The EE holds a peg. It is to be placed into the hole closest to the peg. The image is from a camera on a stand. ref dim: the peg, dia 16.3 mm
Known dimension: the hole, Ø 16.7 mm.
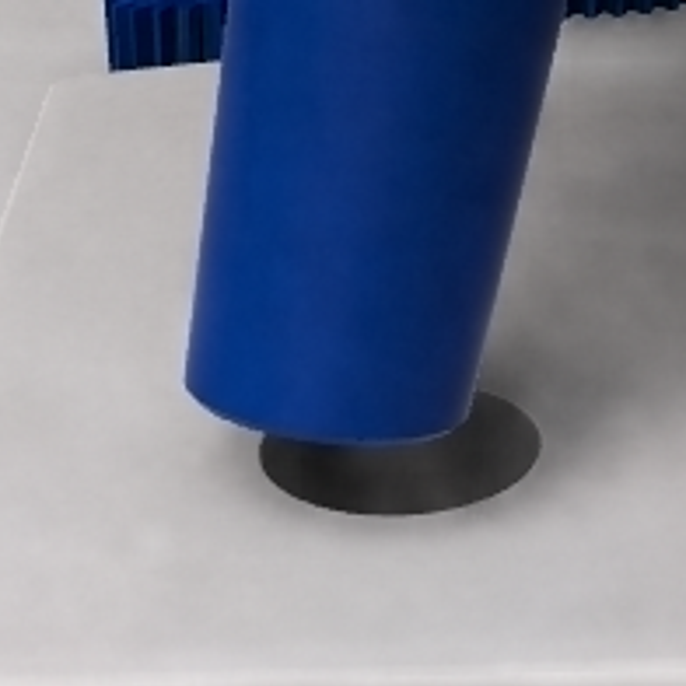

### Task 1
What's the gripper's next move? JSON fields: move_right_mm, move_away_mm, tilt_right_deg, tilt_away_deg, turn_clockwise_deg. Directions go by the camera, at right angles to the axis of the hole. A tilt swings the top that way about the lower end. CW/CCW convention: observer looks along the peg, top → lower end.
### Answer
{"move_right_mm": 4.4, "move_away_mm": 5.8, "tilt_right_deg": -9, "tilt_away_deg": -10, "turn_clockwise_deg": 0}
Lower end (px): (323, 401)
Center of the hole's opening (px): (397, 443)
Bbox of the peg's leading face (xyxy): [183, 361, 466, 448]
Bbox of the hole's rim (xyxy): [261, 380, 540, 513]
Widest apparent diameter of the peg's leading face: 286 px
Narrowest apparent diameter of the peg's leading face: 82 px
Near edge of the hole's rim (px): (396, 513)
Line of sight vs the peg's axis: 75 degrees
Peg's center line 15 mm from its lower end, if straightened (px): (330, 111)
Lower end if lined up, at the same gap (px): (403, 353)
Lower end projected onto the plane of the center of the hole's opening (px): (321, 492)
